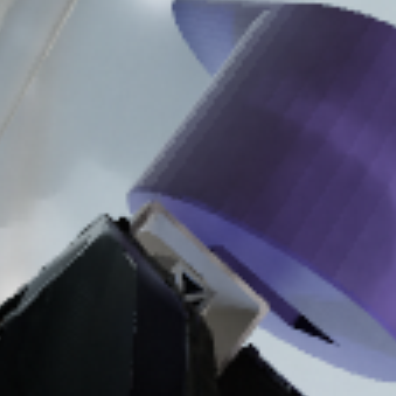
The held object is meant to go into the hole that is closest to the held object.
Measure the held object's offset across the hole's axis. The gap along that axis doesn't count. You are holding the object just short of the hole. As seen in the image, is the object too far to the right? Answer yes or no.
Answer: No
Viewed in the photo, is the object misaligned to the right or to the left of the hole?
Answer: Left
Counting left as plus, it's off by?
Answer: 10.7 mm
